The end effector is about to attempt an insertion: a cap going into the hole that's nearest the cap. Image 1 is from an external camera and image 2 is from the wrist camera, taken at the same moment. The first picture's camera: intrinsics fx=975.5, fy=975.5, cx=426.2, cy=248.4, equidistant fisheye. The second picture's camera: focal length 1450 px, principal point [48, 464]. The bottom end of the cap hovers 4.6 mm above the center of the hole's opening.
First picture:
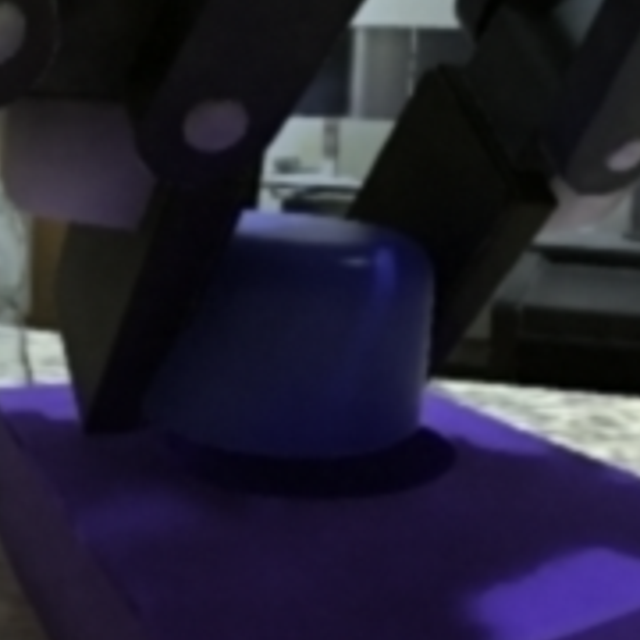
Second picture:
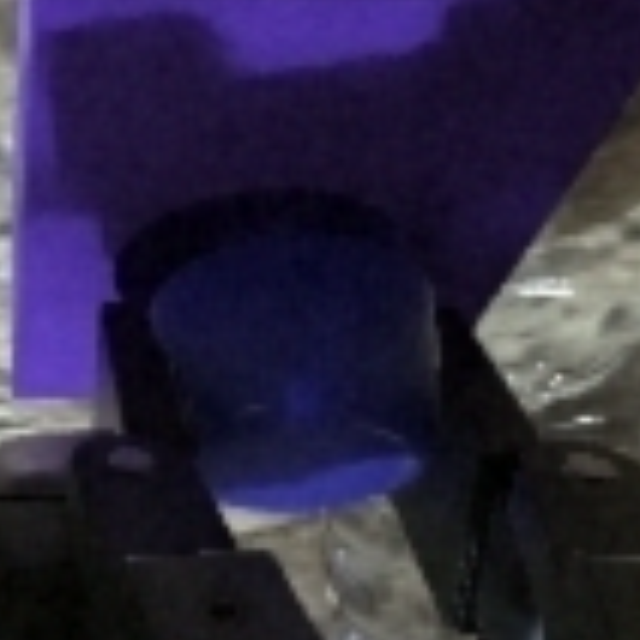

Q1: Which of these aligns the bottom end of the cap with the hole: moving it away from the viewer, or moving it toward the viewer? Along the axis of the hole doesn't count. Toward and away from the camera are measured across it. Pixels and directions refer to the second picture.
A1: toward
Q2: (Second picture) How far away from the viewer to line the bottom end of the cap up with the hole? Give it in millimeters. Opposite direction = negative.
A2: -1.8
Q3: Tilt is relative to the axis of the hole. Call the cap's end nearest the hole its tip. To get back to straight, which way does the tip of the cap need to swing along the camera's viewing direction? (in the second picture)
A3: Toward the camera
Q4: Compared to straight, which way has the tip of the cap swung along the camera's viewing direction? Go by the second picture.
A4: Away from the camera
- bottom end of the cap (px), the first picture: [278, 407]
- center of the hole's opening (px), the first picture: [309, 446]
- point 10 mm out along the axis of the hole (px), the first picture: [311, 359]
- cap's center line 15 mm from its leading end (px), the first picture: [289, 272]
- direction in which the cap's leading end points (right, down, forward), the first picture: [-0.11, 0.98, 0.14]
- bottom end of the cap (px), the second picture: [288, 308]
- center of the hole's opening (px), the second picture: [257, 267]
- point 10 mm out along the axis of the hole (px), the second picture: [264, 347]
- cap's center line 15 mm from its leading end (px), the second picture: [297, 427]
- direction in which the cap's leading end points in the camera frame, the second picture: [0.00, -0.91, 0.42]
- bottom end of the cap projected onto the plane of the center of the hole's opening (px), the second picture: [285, 272]
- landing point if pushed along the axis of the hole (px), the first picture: [278, 447]
